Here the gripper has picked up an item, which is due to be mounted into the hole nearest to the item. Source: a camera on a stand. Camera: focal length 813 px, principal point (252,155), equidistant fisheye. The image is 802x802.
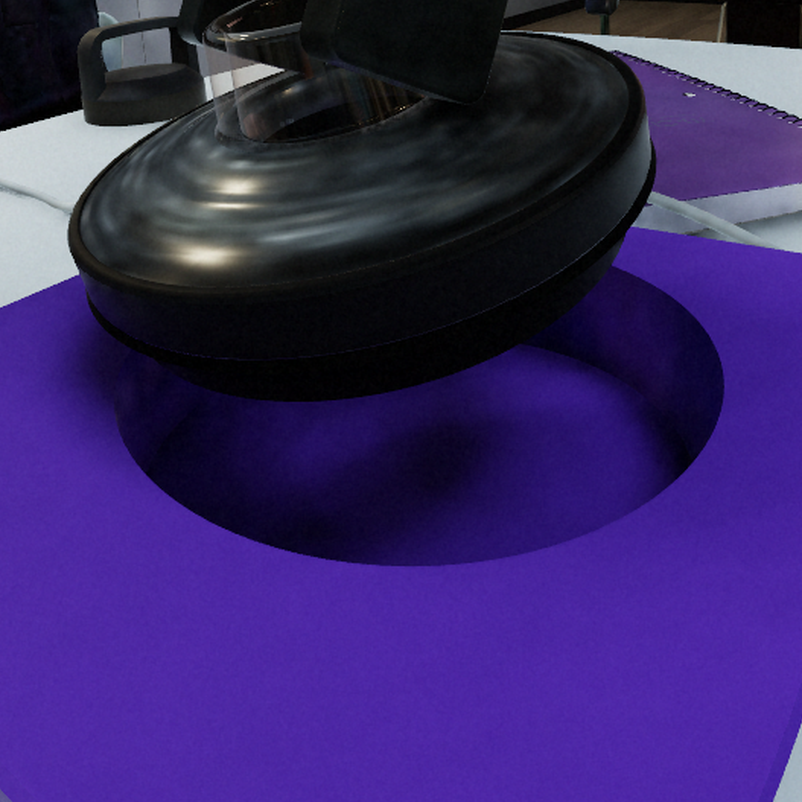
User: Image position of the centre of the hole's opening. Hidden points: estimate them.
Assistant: (418,351)
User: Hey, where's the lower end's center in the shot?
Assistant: (373,232)
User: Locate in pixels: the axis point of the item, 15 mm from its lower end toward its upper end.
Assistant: (346,133)
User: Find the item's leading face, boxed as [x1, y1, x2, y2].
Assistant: [134, 127, 626, 401]
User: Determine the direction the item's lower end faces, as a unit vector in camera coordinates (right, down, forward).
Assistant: [0.29, 0.90, 0.34]
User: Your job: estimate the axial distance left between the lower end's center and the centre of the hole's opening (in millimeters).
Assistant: 14.6
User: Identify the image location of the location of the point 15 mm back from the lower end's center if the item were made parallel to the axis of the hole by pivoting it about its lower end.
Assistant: (366,126)
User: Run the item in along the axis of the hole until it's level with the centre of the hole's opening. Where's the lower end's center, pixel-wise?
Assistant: (377,327)
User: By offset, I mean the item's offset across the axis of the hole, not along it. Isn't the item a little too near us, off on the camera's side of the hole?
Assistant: No
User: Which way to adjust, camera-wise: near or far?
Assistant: Near.
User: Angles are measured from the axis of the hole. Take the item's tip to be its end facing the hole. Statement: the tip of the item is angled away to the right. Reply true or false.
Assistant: true
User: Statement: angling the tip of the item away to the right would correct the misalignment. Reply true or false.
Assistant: false
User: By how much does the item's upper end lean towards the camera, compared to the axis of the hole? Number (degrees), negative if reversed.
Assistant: 7
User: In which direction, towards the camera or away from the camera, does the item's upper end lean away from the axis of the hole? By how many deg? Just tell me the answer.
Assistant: 7 degrees towards
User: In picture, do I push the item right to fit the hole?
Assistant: Yes
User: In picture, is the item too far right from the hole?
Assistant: No
